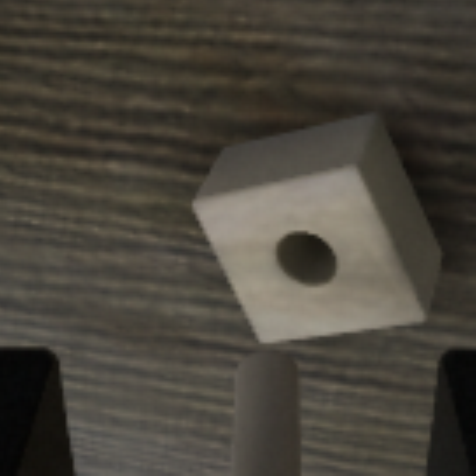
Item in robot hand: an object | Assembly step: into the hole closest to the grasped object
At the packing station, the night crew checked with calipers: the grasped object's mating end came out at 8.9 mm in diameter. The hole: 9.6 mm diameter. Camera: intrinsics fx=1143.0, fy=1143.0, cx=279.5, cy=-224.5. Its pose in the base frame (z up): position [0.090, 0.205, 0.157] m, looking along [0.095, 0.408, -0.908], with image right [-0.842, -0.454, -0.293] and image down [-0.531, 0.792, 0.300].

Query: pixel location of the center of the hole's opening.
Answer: (306, 260)
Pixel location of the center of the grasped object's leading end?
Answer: (267, 371)
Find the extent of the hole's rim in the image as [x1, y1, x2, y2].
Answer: [276, 233, 336, 286]
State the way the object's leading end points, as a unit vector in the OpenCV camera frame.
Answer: [0.01, -0.33, 0.94]
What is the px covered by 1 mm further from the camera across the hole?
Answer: 4.9
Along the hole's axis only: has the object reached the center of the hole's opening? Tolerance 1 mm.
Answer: no
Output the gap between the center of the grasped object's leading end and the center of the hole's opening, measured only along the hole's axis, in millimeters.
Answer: 22.7 mm
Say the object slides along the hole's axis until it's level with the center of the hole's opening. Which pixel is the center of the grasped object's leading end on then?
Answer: (311, 260)
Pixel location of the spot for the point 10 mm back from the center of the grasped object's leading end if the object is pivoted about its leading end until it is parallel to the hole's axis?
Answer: (244, 430)
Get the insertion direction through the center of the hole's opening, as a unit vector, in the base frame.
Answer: [0.00, 0.00, -1.00]
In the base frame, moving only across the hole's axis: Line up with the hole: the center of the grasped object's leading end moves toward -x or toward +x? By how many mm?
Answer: +x, 0.6 mm
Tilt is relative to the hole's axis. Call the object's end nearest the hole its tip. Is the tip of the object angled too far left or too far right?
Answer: Too far left
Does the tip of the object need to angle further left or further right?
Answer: Further right
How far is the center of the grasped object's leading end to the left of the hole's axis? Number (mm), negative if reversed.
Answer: -0.7
